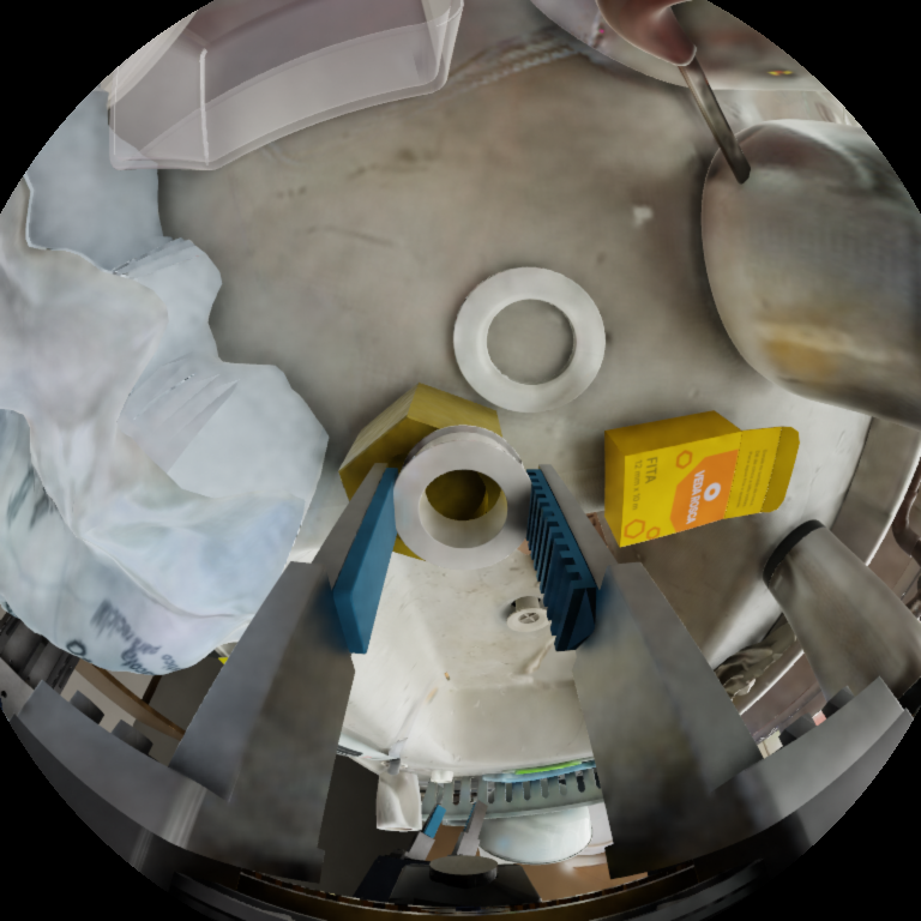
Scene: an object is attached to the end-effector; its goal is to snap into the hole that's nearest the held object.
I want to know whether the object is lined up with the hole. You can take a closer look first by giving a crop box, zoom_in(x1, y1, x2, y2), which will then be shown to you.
zoom_in(280, 330, 590, 640)
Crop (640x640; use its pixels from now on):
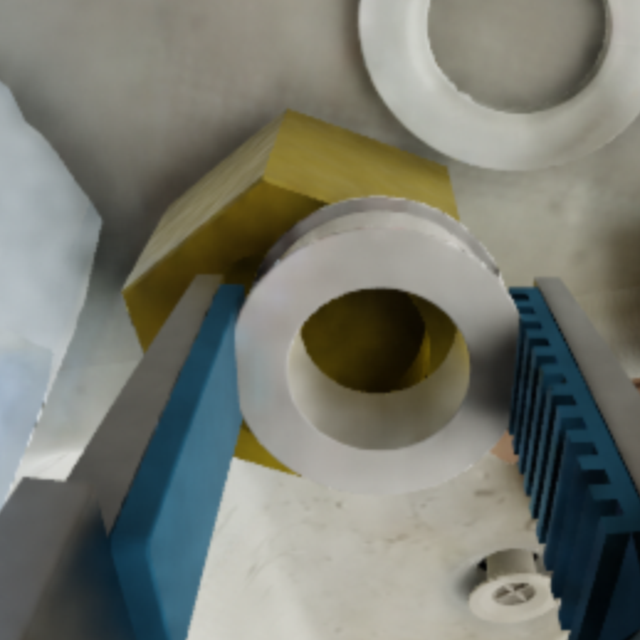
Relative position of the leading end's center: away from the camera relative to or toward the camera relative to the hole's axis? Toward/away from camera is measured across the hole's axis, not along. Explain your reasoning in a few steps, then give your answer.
Leading end at [378, 323], hole at [305, 356]
Gap along the axis ≈ 4.0 mm
Pushed straight in, it lands at [378, 307]
Its miss has a component of 53.4 px toward the camera
Scale that way ≈ 5.57 px/mm
Offset = 53.4 / 5.57 = 9.6 mm
Final answer: toward
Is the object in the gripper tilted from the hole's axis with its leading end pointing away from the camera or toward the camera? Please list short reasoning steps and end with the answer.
If it were straight, the object would be seen about 34° from end-on
It's seen about 23° from end-on
Its rear end leans 34 - 23 = 11° toward the camera, so its leading end points away from the camera
Final answer: away
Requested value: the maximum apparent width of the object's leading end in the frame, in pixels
259 px
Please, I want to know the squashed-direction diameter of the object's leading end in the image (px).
238 px
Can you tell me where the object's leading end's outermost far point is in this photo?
[368, 434]
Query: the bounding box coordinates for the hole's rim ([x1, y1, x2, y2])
[183, 247, 429, 446]
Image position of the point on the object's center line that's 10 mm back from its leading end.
[378, 354]
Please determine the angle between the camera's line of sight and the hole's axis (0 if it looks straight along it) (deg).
37°
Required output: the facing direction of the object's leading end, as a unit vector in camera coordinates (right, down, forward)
[0.00, -0.33, 0.95]
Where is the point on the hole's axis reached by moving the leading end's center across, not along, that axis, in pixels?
[303, 372]
